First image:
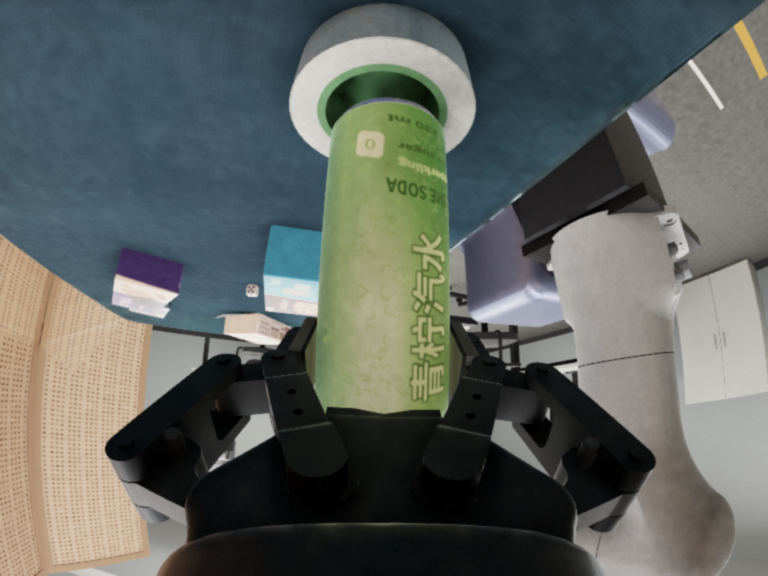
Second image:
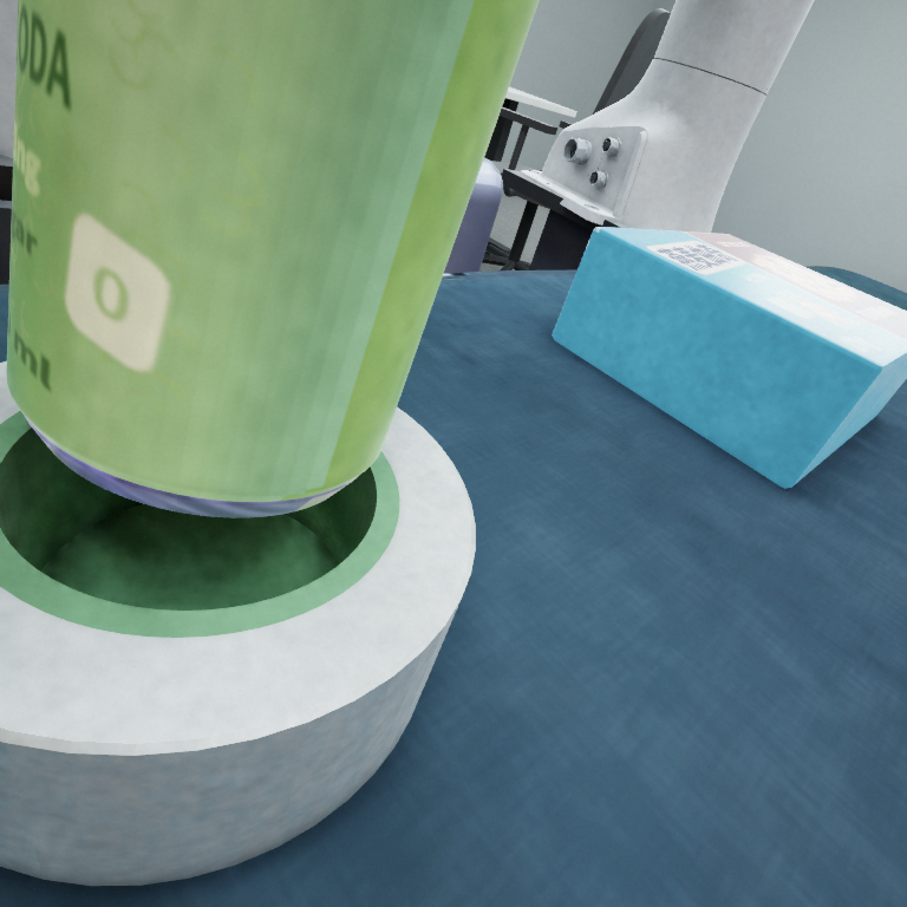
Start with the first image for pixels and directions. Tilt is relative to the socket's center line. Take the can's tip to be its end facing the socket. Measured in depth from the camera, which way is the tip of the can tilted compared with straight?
Toward the camera

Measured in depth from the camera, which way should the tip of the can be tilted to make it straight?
Away from the camera

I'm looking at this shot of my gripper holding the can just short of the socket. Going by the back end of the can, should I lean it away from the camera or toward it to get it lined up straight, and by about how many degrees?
Toward the camera, 9°

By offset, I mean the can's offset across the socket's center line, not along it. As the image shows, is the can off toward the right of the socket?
Yes

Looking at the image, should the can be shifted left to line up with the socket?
Yes

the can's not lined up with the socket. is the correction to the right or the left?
to the left

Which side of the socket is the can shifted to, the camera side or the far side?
The far side, 3.5 mm.

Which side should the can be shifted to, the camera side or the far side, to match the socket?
The camera side, 3.5 mm.

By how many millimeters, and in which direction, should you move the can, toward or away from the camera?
3.5 mm toward the camera
